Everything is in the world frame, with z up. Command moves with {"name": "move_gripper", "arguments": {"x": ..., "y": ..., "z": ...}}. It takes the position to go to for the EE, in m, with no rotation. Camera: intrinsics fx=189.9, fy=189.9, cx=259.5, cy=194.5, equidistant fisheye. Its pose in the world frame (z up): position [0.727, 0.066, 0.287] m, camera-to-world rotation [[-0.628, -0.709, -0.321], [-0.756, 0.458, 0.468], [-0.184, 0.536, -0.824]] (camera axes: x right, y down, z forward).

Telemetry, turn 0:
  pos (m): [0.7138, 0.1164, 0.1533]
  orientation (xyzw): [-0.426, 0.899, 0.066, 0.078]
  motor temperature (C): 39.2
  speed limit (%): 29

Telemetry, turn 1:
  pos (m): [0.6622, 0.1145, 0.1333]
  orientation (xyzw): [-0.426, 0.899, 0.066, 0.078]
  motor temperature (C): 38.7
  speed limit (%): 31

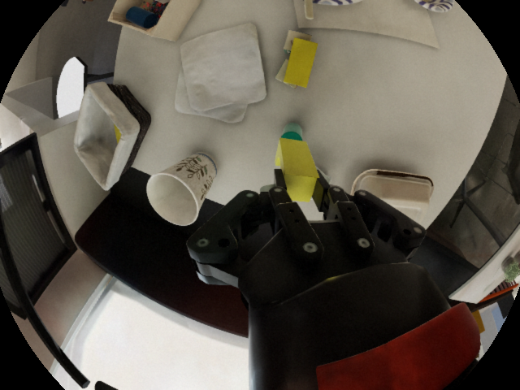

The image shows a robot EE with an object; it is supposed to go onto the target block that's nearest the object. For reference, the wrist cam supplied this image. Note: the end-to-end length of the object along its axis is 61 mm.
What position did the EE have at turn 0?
[0.7138, 0.1164, 0.1533]
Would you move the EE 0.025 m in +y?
{"name": "move_gripper", "arguments": {"x": 0.6622, "y": 0.1395, "z": 0.1333}}
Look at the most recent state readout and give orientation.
[-0.426, 0.899, 0.066, 0.078]
